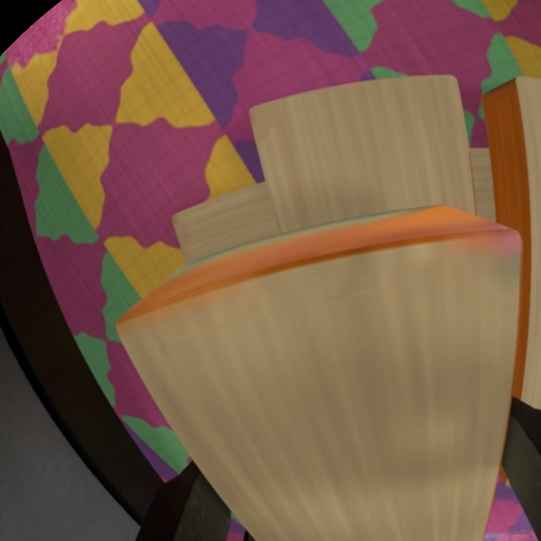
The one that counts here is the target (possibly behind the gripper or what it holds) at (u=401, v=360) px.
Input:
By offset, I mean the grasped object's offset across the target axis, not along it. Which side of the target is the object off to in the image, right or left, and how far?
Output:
Left, 21.7 mm
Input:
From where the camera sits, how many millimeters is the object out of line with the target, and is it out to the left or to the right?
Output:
21.7 mm, to the left
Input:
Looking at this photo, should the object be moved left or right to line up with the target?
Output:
It should be moved right.
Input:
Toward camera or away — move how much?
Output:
14.6 mm away from the camera.
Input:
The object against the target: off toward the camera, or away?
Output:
toward the camera
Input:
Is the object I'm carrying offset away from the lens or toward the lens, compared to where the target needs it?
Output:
It's offset toward the lens.
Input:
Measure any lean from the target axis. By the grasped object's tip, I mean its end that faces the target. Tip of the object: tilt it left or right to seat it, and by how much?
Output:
Right by 3.1°
